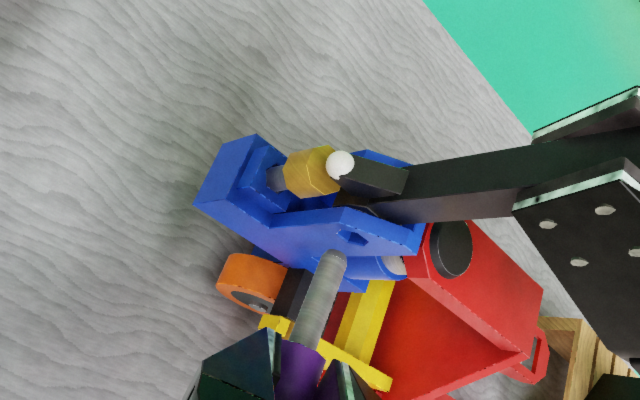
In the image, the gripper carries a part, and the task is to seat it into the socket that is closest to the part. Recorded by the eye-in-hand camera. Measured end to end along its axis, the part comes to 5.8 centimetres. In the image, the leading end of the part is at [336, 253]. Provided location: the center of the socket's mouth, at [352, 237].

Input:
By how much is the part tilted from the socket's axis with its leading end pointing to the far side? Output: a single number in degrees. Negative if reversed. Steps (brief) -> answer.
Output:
If it were straight, the part would be seen about 72° from end-on
It's seen about 67° from end-on
Its back end leans 72 - 67 = 5° to the near side, so its leading end points to the far side
So: +5
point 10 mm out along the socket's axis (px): [340, 267]
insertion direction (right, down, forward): [0.35, -0.85, 0.38]
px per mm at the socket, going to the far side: 1.2
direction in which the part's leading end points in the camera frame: [0.34, -0.82, 0.46]
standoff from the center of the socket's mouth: 6.6 mm
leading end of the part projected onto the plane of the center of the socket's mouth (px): [344, 234]
